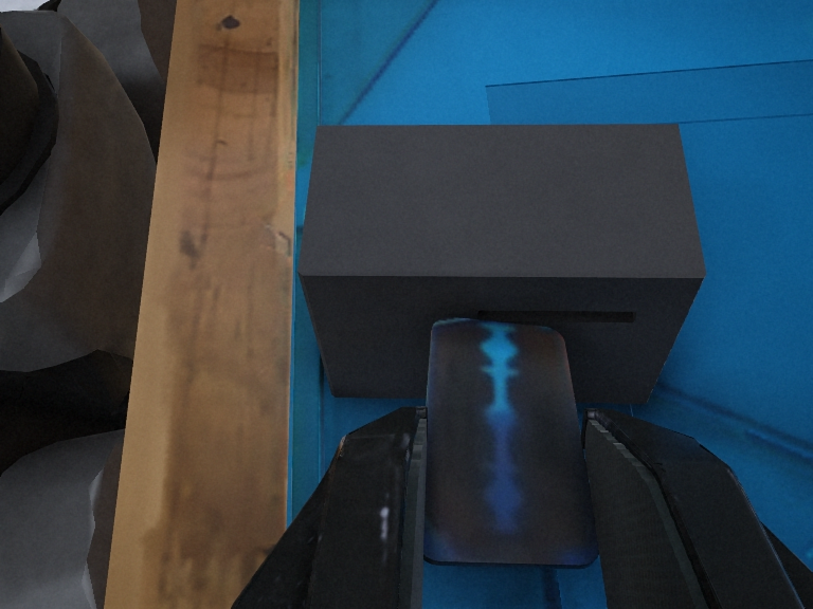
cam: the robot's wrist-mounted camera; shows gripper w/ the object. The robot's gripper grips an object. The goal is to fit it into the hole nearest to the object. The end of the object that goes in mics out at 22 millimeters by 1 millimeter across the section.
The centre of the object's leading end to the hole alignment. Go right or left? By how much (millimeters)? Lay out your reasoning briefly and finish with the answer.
Leading end at (498, 322), hole at (556, 316)
Gap along the axis ≈ 1.0 mm
Pushed straight in, it lands at (498, 317)
Its miss has a component of 58.1 px left
Scale that way ≈ 6.53 px/mm
Offset = 58.1 / 6.53 = 8.9 mm
So: right, 8.9 mm

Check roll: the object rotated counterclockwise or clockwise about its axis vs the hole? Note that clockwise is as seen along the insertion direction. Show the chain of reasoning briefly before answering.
Across its leading end, its midline runs from (435, 315) to (560, 329)
Matched to the hole, that would run from (435, 321) to (561, 323)
So it's rolled about 8° clockwise
So: clockwise

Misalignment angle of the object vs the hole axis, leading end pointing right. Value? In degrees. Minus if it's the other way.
-1

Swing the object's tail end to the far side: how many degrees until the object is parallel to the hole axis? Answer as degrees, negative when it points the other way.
+13

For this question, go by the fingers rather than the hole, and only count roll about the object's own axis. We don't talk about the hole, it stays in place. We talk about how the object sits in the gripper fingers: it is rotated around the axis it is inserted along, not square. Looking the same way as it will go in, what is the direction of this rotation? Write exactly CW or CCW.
CW

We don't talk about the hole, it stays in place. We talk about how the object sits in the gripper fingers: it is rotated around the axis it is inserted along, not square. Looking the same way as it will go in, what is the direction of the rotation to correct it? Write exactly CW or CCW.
CCW

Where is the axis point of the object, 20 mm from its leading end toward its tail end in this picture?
(501, 427)

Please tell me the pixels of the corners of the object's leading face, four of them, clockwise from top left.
(436, 313), (560, 327), (559, 331), (435, 317)

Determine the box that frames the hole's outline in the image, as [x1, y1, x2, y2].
[477, 310, 637, 322]

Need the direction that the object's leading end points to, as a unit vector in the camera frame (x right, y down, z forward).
[0.06, -0.70, 0.71]

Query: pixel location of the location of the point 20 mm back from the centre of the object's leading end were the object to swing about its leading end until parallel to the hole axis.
(501, 443)
